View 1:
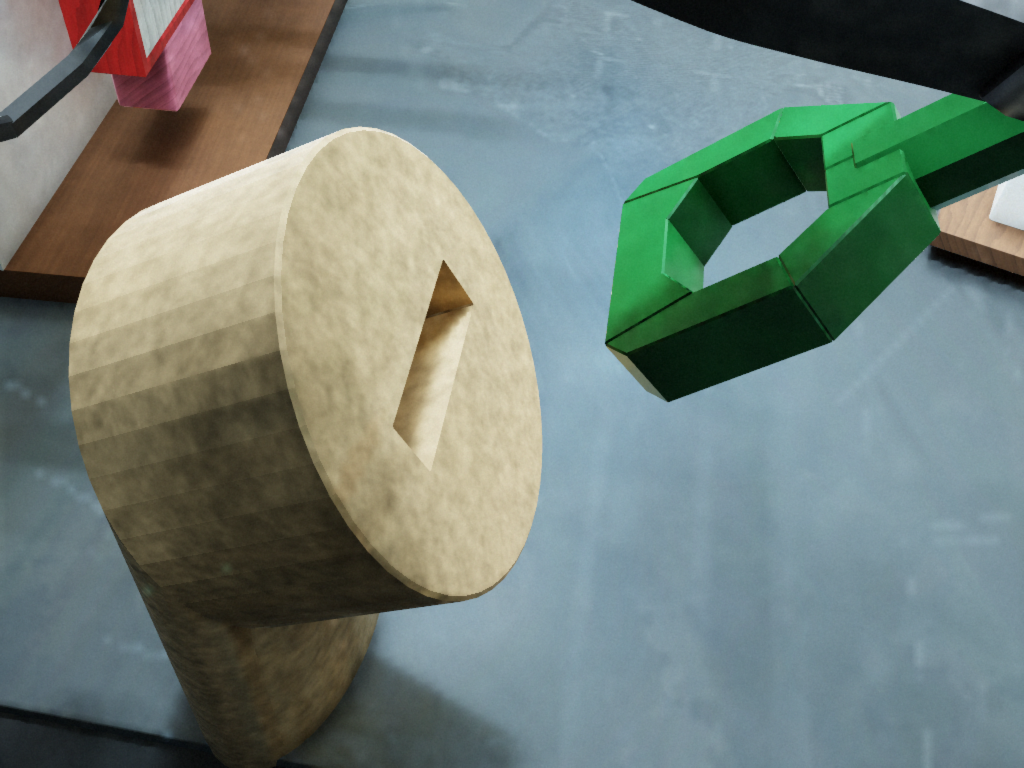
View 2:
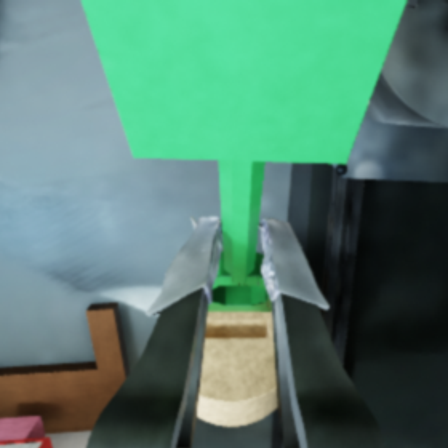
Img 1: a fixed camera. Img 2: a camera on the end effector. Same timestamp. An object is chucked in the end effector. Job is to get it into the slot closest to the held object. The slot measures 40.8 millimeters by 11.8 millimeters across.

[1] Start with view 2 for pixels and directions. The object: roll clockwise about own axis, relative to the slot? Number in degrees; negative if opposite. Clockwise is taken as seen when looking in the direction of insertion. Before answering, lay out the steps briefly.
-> Across its leading end, its midline runs from [203, 301] to [273, 301]
Matched to the slot, that would run from [203, 301] to [273, 301]
So it's rolled about 0°
So: 0
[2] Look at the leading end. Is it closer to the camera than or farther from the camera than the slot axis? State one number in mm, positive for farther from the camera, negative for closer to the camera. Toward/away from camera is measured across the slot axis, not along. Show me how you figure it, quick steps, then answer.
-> View 2: leading end at [238, 301], slot at [233, 328]
View 1: leading end at [633, 292], slot at [437, 359]
Let g be the gap along the axis, d the offset away from view 2's camera, and s the offset to the right in view 2
s ≈ 2.8 mm
In view 2 it looks 13.3 mm out along the axis: 0.46 g + 0.89 d - 0.01 s = 13.3
In view 1 it looks 31.3 mm out along the axis: 0.87 g + 0.32 d - 0.37 s = 31.3
Solving: g = 39.1 mm, d = -5.2 mm
So: -5.2
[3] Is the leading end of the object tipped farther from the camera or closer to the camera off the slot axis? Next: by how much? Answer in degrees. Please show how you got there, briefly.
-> Leading end at [238, 301]
50 mm back along its center line: [239, 255]
If it were straight, that would be at [239, 235]
The difference has a component of 18.5 px closer to the camera
At about 1.95 px/mm, that's 18.5 / 1.95 = 9.5 mm
Its back end leans asin(9.5 / 50) = 11° that way, so its leading end points farther from the camera
So: 11° farther
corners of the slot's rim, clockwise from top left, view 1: [443, 258], [473, 303], [430, 472], [392, 426]
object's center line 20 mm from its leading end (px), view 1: [753, 239]
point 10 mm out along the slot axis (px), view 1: [487, 346]
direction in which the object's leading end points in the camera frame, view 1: [-0.78, 0.33, 0.54]
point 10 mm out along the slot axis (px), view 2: [233, 320]
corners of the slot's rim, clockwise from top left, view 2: [198, 319], [268, 319], [268, 338], [197, 338]
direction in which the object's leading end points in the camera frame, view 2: [-0.07, 0.51, 0.86]
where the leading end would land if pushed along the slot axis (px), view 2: [238, 337]
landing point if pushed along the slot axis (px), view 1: [418, 350]
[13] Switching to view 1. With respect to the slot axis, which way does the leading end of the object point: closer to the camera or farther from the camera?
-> farther
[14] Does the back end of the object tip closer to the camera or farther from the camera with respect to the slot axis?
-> closer
